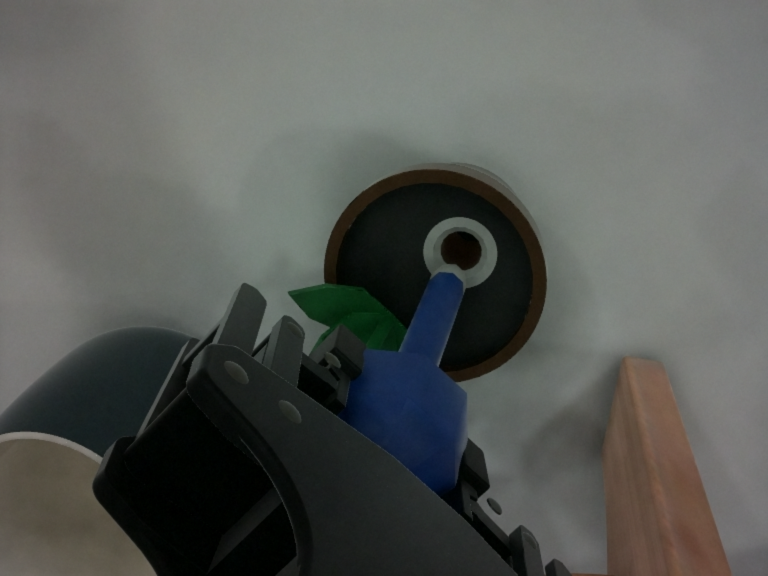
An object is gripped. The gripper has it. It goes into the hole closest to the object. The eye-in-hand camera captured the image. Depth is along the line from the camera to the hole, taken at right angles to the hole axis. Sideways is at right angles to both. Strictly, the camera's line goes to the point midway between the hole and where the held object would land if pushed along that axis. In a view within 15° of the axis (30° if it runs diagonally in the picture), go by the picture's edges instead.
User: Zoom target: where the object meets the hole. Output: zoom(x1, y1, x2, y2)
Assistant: zoom(380, 180, 560, 360)
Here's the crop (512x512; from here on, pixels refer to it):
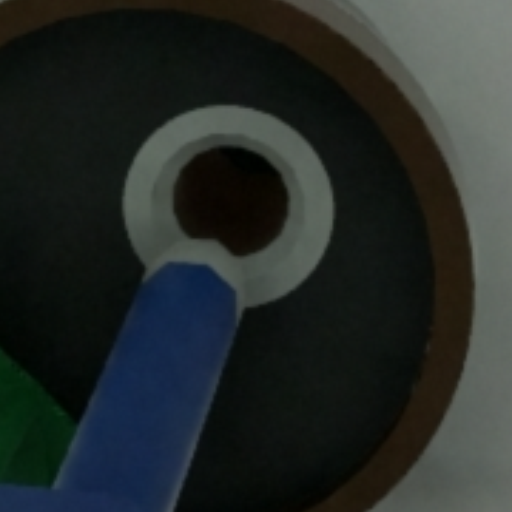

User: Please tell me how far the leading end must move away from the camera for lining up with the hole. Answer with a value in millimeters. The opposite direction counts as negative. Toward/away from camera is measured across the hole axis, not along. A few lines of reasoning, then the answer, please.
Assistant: Leading end at (201, 274), hole at (227, 208)
Gap along the axis ≈ 1.3 mm
Pushed straight in, it lands at (202, 270)
Its miss has a component of 66.5 px away from the camera
Scale that way ≈ 9.06 px/mm
Offset = 66.5 / 9.06 = 7.3 mm
Final answer: -7.3

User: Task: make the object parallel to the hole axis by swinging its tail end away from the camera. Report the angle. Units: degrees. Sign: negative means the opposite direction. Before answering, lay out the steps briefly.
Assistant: If it were straight, the object would be seen about 19° from end-on
It's seen about 30° from end-on
Its tail end leans 30 - 19 = 11° away from the camera, so its leading end points toward the camera
Final answer: -11

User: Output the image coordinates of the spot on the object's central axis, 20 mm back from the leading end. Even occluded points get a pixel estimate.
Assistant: (163, 369)

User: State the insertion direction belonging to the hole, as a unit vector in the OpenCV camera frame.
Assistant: [0.21, -0.32, 0.93]

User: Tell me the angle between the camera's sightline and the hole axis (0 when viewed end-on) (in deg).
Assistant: 18

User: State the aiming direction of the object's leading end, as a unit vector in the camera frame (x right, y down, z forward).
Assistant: [0.25, -0.48, 0.84]

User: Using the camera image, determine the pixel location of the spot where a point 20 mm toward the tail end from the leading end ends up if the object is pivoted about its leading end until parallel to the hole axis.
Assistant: (173, 336)
